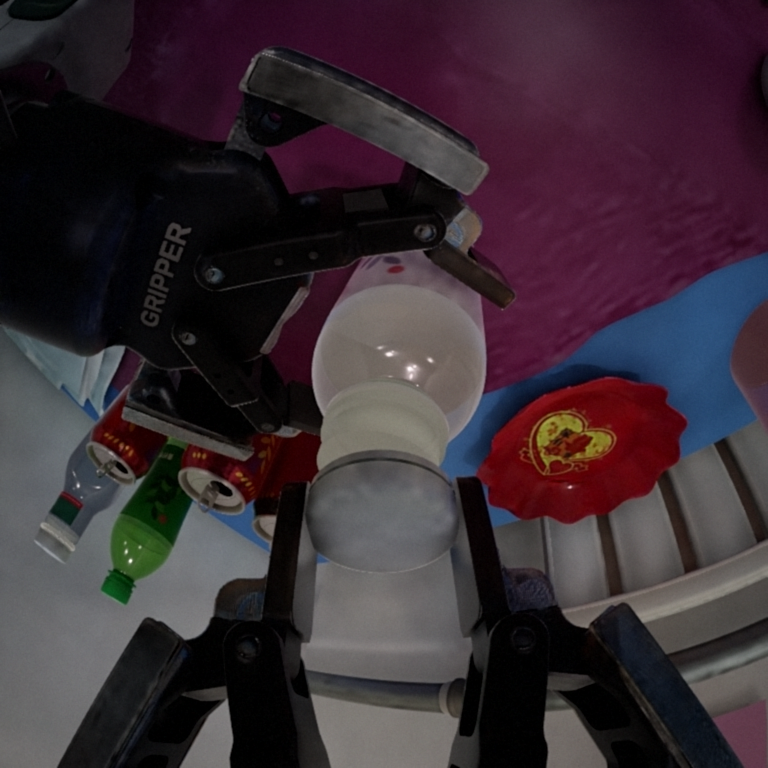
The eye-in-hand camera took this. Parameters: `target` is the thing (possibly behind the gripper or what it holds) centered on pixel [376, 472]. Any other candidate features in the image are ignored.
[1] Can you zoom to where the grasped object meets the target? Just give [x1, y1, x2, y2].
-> [290, 370, 520, 600]
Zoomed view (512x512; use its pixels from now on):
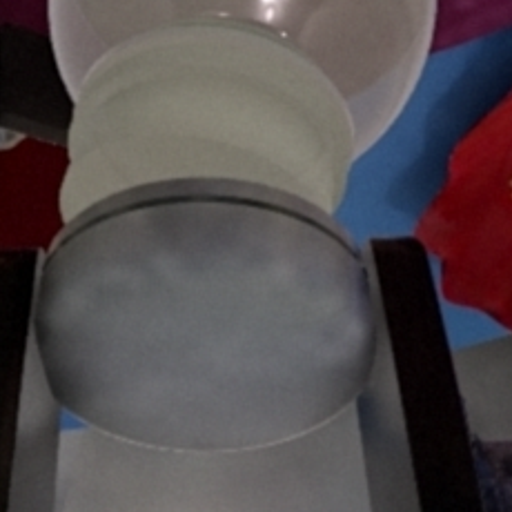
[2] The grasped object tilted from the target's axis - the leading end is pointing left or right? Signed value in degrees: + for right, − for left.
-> -7
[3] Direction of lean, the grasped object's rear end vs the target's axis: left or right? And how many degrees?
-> Right, 7°
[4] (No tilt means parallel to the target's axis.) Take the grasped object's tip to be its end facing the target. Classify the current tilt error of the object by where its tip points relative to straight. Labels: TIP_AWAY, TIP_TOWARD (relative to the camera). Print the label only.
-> TIP_AWAY
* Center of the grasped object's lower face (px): [204, 295]
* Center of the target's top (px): [192, 228]
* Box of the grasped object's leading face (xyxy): [42, 176, 367, 383]
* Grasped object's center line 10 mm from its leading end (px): [203, 362]
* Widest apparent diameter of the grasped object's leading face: 325 px
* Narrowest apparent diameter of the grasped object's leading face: 207 px
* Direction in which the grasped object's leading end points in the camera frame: [0.01, -0.54, 0.84]
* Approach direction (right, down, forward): [0.15, -0.63, 0.76]
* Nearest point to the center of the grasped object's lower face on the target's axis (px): [179, 292]
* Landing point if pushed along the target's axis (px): [215, 231]
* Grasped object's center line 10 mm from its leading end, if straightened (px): [191, 366]
